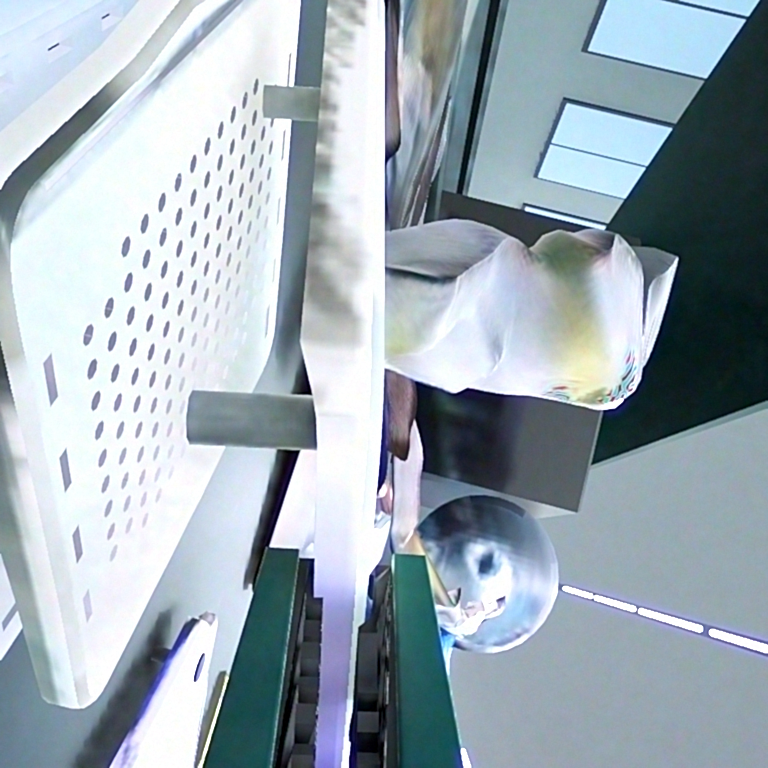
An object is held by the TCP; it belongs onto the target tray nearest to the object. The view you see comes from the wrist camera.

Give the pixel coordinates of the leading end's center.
[247, 410]
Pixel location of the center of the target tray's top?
[201, 309]
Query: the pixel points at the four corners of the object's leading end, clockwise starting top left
[265, 77], [274, 407], [227, 757], [183, 417]
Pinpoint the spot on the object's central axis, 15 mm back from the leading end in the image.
[328, 414]
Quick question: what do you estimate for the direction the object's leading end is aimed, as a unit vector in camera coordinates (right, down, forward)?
[-1.00, -0.05, -0.05]
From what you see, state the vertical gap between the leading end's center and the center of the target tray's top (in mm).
16
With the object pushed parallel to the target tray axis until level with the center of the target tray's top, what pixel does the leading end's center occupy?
[165, 388]
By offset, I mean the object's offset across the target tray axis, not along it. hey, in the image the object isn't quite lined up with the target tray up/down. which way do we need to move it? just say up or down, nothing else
up
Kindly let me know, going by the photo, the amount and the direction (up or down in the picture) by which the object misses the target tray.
Down, 16 mm
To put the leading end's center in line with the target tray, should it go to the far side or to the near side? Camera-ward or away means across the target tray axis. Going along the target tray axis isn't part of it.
Far side
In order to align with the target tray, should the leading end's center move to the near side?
No
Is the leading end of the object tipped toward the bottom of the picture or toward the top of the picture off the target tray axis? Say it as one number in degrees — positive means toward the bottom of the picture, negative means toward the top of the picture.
12.0
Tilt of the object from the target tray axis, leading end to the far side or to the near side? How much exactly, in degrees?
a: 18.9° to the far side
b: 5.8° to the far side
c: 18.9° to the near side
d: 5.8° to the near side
d
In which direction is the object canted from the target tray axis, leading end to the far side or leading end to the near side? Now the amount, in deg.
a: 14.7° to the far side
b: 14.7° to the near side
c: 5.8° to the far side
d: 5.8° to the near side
d
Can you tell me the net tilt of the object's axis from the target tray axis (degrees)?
13.3
